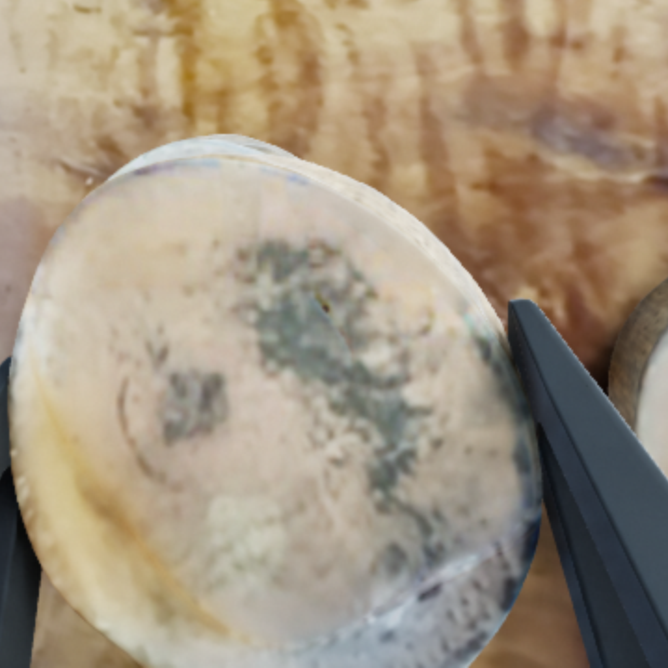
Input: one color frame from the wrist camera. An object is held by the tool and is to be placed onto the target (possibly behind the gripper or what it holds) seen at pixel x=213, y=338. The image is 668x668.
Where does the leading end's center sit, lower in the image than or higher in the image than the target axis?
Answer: Lower
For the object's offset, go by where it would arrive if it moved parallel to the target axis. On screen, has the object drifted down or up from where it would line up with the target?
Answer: Down
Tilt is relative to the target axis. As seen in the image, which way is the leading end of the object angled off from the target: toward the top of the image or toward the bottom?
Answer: top
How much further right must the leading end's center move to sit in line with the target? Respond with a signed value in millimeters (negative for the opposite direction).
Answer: -15.7
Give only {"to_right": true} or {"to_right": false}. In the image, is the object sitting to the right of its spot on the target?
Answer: {"to_right": true}
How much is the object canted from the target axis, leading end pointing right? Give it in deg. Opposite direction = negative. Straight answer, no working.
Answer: -5
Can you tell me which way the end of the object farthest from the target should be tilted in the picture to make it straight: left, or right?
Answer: Left
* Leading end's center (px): [285, 367]
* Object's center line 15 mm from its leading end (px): [273, 397]
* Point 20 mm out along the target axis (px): [174, 366]
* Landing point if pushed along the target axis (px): [295, 354]
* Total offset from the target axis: 15.9 mm
